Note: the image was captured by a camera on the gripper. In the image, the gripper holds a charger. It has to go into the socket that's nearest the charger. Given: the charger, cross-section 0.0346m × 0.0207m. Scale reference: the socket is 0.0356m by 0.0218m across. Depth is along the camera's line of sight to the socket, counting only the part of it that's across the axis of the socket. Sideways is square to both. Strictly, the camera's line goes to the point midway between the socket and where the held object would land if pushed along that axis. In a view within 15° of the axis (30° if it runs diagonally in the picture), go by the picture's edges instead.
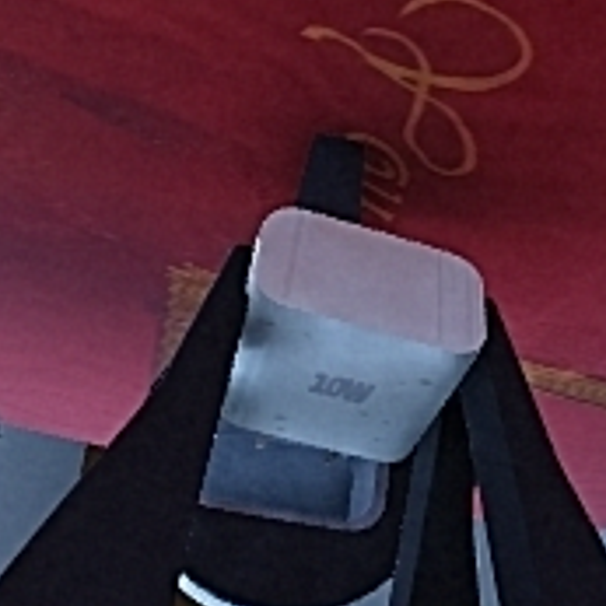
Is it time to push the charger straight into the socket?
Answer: No. Swing the charger's tail end 17.8° toward the viewer, pivoting on its leading end. Then push it straight in.

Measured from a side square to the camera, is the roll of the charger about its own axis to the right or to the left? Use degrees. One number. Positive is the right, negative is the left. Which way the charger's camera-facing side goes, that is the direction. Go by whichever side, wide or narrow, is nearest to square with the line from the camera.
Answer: 14.5

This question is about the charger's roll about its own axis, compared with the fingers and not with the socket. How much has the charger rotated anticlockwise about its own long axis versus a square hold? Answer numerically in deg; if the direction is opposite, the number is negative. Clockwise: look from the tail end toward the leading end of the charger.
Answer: -1.1

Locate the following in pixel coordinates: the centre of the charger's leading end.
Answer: (294, 444)

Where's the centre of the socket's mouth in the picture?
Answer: (288, 457)

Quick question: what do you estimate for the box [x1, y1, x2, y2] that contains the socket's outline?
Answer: [195, 396, 378, 520]

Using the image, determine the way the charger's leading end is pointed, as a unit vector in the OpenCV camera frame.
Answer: [-0.30, 0.59, 0.75]

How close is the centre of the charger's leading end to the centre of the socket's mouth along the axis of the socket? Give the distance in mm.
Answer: Hard to tell at this size: probably 1 to 18 mm. A closer look would help.

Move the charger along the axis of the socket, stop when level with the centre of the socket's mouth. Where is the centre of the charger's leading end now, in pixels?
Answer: (288, 459)

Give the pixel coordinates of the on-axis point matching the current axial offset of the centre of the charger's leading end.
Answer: (294, 443)

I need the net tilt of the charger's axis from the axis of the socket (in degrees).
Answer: 17.8°
